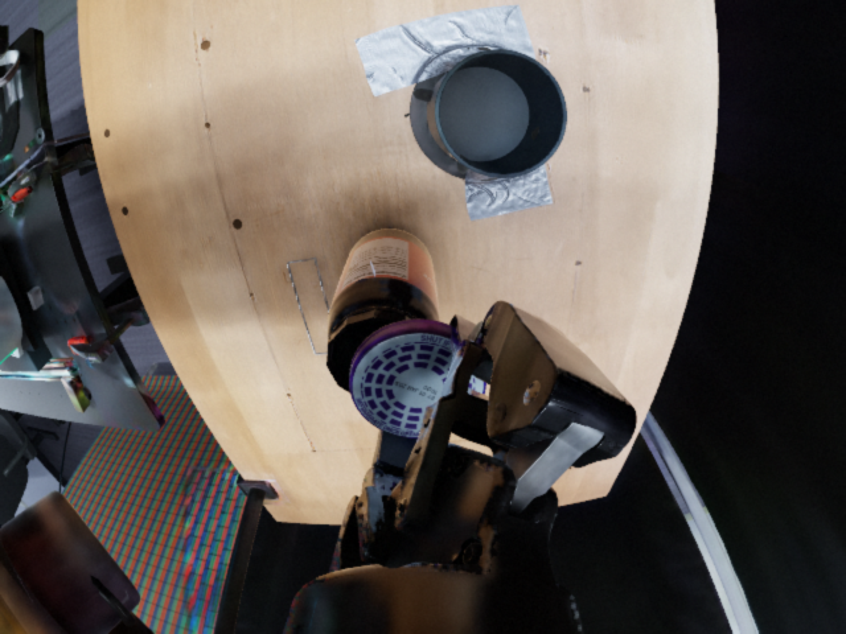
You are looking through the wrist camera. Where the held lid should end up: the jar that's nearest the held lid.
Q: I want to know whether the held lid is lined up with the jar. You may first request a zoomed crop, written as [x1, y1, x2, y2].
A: [240, 220, 590, 570]
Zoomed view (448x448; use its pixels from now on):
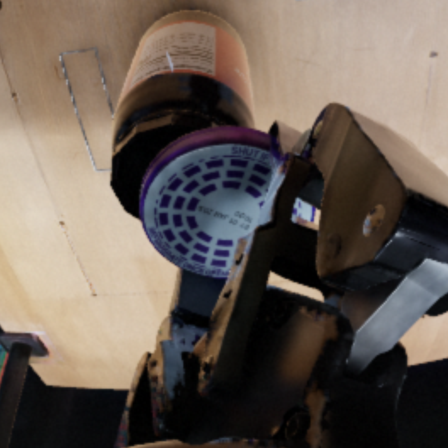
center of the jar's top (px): (179, 184)
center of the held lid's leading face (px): (227, 202)
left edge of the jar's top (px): (109, 180)
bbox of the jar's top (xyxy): [110, 124, 250, 233]
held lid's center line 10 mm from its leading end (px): (228, 218)
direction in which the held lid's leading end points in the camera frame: [-0.04, -0.44, 0.90]
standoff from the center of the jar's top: 18.7 mm
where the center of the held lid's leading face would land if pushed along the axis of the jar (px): (226, 173)
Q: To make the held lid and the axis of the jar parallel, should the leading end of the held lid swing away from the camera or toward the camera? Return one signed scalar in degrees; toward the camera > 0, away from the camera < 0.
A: 6
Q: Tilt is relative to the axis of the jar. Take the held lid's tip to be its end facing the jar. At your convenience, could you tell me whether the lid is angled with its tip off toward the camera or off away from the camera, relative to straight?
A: Away
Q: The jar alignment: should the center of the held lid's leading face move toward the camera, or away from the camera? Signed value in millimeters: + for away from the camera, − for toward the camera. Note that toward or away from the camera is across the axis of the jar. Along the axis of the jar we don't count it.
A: 7.1
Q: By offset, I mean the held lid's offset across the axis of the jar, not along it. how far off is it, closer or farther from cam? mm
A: closer, 7.1 mm
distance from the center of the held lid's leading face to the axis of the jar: 21.0 mm
